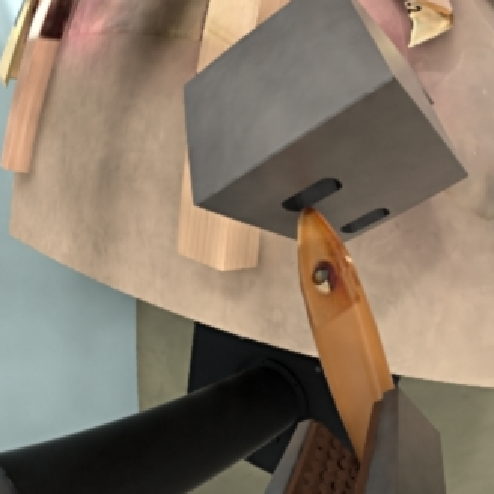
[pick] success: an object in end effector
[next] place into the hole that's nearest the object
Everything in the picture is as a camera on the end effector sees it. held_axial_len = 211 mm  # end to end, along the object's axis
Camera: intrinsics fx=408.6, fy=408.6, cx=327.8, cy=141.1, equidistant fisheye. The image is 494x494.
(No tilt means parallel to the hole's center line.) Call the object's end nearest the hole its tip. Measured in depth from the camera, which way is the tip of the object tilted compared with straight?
Away from the camera
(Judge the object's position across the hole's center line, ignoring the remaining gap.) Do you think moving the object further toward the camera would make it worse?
No
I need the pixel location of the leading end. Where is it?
(307, 207)
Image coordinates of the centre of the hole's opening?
(311, 195)
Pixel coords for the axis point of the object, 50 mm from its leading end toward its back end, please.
(343, 327)
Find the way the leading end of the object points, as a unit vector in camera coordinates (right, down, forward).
[-0.25, -0.63, 0.73]
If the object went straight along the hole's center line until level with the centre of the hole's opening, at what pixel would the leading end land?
(306, 203)
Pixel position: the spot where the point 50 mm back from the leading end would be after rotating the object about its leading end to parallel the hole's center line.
(345, 335)
